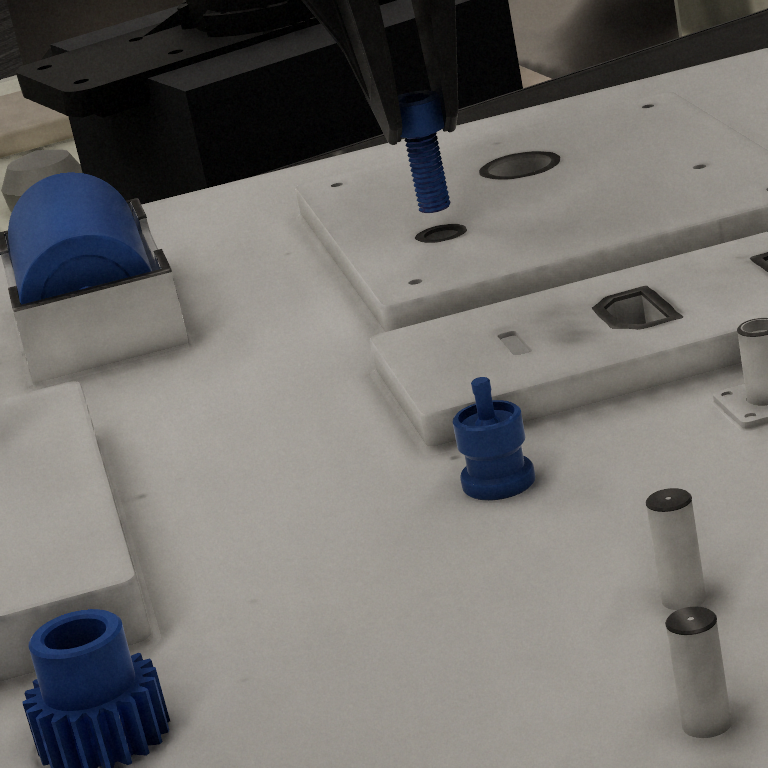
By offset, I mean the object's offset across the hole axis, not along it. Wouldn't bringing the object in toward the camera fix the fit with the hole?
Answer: Yes
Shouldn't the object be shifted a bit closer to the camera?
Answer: Yes
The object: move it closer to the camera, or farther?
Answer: Closer
